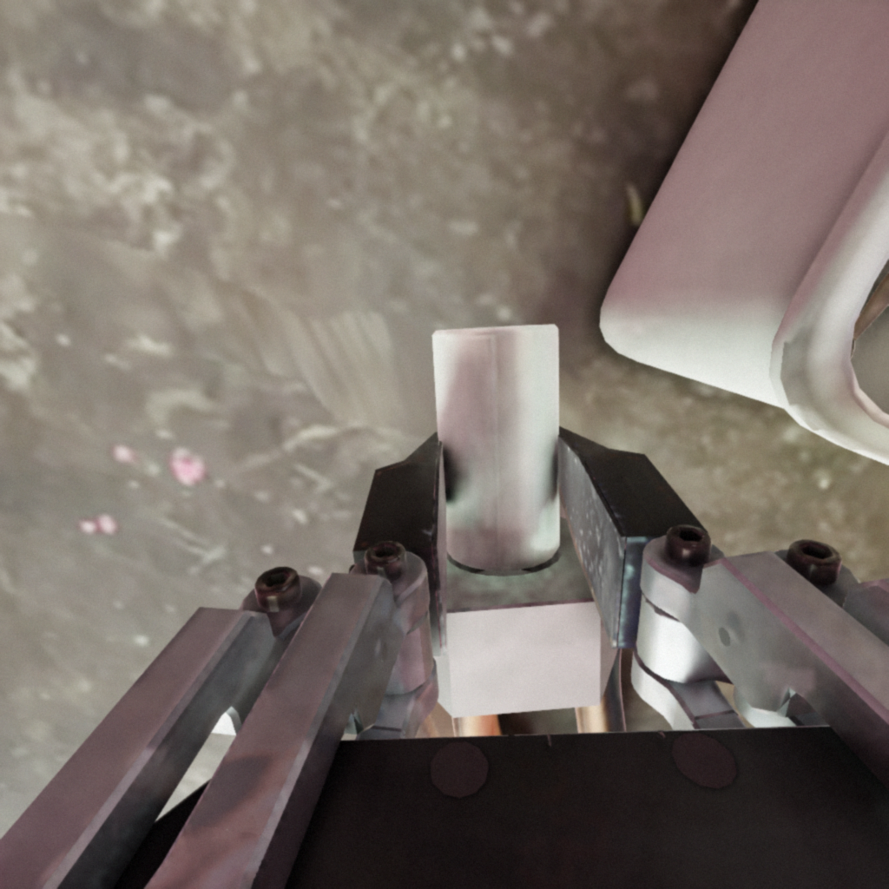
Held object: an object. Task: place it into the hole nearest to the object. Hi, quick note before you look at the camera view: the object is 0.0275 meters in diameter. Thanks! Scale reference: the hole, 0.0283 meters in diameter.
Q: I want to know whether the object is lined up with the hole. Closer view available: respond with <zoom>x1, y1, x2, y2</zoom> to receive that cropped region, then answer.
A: <zoom>290, 270, 720, 700</zoom>
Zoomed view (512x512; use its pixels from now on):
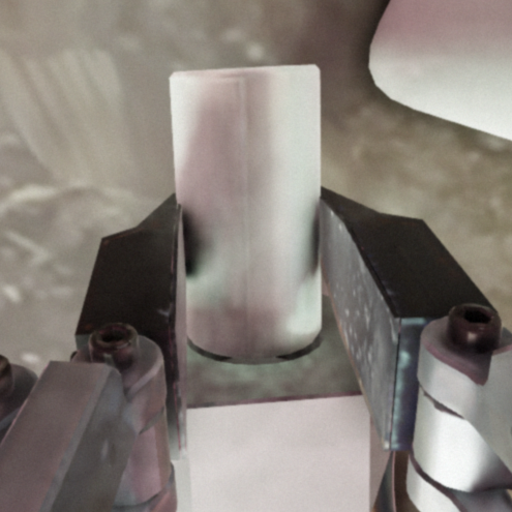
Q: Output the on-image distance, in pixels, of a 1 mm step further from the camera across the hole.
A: 2.0
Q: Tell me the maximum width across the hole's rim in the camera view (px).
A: 140 px
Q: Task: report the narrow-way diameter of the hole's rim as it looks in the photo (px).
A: 58 px
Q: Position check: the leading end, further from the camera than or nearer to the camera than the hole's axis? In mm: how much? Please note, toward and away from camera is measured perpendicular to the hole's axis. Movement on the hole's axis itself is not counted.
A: nearer, 1.5 mm
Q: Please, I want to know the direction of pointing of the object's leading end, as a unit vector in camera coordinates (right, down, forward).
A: [0.05, 0.97, 0.22]
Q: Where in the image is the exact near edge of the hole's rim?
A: [255, 365]
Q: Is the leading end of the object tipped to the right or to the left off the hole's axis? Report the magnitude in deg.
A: 0°
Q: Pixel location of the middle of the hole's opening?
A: [253, 332]
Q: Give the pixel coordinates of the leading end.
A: [251, 329]
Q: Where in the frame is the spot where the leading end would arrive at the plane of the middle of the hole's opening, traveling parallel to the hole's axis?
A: [252, 335]
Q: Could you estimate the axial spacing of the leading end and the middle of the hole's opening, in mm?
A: 1.4 mm
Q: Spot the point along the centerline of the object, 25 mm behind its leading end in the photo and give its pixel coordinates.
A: [248, 209]
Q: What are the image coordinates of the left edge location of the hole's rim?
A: [184, 334]
